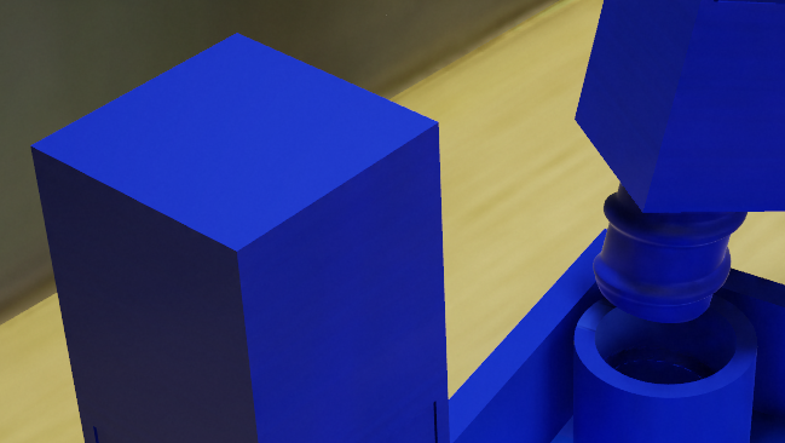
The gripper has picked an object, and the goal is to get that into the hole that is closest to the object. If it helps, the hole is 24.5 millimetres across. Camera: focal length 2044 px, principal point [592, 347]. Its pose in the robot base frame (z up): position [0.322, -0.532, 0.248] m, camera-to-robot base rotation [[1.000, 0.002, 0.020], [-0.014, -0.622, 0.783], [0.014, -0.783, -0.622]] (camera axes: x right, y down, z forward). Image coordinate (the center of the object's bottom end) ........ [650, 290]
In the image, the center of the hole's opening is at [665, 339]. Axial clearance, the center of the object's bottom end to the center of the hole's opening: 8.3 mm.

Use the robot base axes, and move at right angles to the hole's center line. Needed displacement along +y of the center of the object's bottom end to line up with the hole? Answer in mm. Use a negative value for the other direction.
-3

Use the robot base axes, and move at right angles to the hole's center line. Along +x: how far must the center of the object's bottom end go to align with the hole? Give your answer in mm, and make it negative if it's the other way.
3

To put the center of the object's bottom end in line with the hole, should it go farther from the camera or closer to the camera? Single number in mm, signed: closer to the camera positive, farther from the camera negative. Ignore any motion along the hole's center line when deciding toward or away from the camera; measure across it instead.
3

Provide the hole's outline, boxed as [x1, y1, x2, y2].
[594, 296, 736, 383]

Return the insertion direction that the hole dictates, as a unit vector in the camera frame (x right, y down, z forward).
[-0.01, 0.78, 0.62]

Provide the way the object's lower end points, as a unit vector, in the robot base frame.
[-0.21, -0.09, -0.97]

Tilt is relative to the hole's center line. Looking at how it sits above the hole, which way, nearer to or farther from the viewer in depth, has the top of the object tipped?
Away from the viewer

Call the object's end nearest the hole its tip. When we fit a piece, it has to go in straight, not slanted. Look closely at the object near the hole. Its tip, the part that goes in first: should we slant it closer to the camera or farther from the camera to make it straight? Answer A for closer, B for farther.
B

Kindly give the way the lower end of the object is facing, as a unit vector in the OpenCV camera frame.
[-0.22, 0.82, 0.53]

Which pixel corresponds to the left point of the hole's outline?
[594, 336]

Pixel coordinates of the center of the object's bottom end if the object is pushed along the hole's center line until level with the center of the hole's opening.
[649, 329]

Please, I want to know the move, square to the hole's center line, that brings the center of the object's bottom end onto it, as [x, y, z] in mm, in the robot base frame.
[2.7, -2.8, 0.0]
